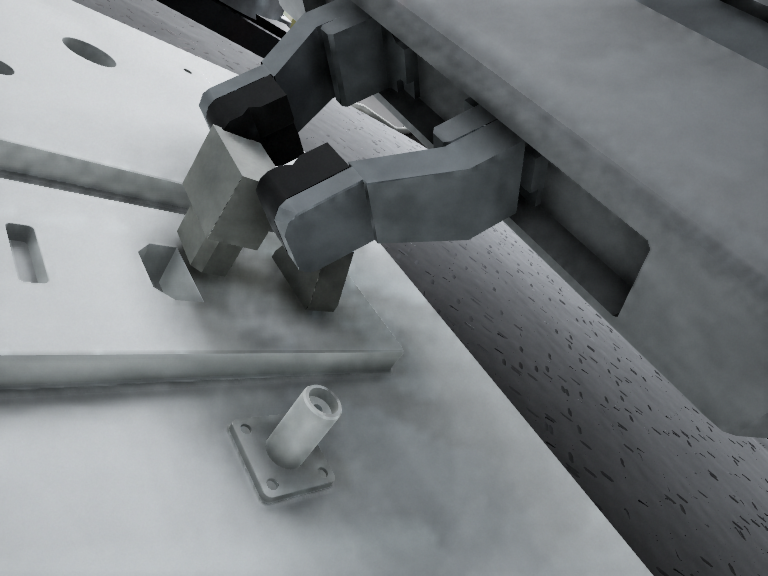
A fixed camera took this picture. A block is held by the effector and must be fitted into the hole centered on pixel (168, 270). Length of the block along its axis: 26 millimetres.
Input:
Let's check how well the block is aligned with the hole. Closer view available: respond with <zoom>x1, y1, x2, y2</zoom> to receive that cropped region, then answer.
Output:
<zoom>100, 100, 340, 340</zoom>
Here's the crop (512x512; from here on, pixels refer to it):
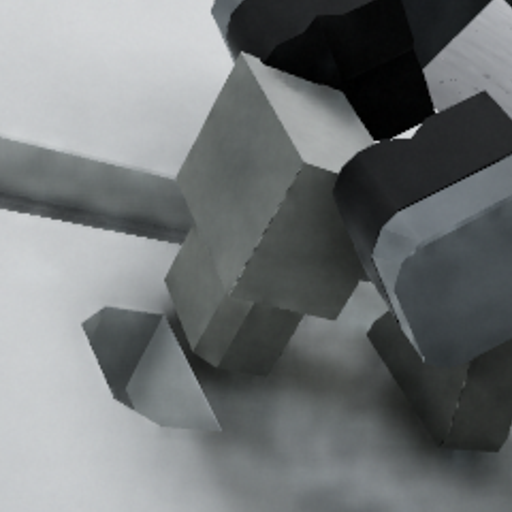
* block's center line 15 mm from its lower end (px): [274, 212]
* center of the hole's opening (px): [146, 364]

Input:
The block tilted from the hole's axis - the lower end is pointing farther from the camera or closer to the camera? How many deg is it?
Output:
0 deg
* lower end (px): [212, 322]
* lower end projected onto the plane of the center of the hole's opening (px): [202, 341]
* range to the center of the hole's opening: 12.7 cm

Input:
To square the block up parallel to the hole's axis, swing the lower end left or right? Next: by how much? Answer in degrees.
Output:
1 deg right

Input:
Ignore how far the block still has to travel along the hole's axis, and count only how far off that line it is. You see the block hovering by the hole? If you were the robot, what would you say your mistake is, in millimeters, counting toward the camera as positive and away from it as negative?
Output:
-9 mm

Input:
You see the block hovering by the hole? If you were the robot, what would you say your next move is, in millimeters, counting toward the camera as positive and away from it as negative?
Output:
+9 mm
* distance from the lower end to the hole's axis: 10 mm
